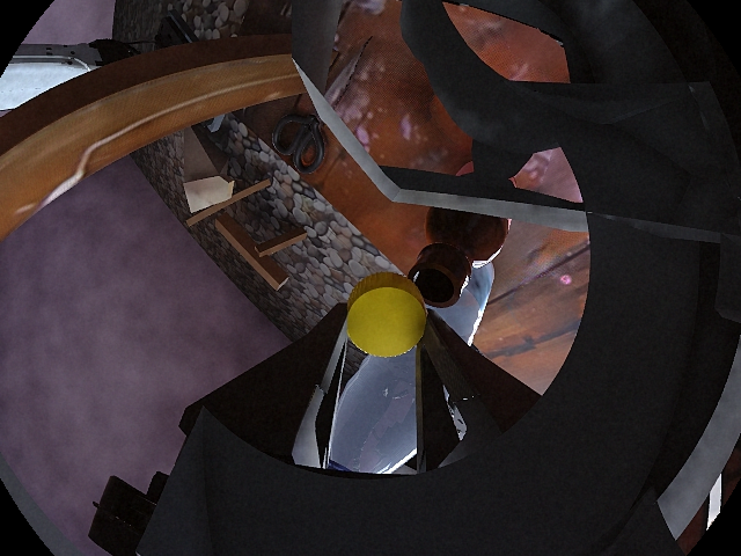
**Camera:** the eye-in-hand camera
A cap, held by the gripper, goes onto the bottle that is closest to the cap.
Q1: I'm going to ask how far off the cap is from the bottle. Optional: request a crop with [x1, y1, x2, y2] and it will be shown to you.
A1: [300, 200, 500, 400]
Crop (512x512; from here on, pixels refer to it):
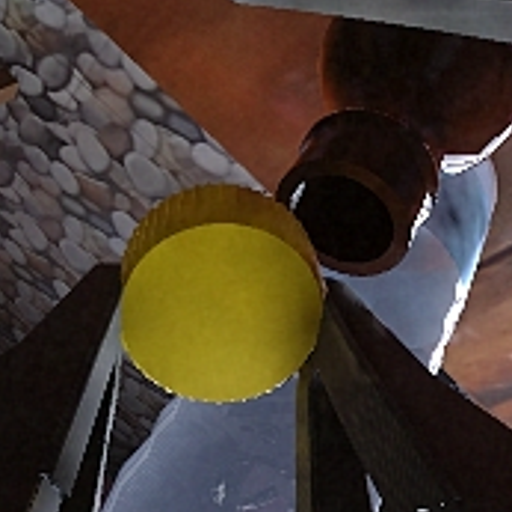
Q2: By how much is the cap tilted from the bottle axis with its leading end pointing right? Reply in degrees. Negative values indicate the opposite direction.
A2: -18
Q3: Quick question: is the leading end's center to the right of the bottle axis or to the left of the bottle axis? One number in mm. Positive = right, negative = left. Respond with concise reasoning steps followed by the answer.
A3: Leading end at (218, 276), bottle at (341, 220)
Gap along the axis ≈ 21.0 mm
Pushed straight on, it lands at (273, 198)
Its miss has a component of 69.4 px left
Scale that way ≈ 5.72 px/mm
Offset = 69.4 / 5.72 = 12.1 mm
Answer: -12.1
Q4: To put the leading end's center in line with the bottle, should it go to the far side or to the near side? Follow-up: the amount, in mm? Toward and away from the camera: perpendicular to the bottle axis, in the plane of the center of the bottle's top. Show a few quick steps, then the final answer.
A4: Leading end at (218, 276), bottle at (341, 220)
Gap along the axis ≈ 21.0 mm
Pushed straight on, it lands at (273, 198)
Its miss has a component of 18.9 px to the far side
Scale that way ≈ 4.09 px/mm
Offset = 18.9 / 4.09 = 4.6 mm
Answer: 4.6 mm to the near side
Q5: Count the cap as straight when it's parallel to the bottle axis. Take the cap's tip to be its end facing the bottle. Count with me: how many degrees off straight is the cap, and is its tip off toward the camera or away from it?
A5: 31 degrees, away from the camera.
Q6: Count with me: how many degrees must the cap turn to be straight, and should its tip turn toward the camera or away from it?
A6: 31 degrees, toward the camera.
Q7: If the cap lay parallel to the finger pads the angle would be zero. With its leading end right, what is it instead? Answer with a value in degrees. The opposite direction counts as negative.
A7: 0
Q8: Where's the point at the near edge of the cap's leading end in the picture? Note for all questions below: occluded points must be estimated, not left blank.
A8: (252, 187)
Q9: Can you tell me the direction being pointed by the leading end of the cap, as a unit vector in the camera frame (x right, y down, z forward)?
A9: [0.02, -0.34, 0.94]
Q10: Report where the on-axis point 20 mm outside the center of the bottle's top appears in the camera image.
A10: (296, 299)
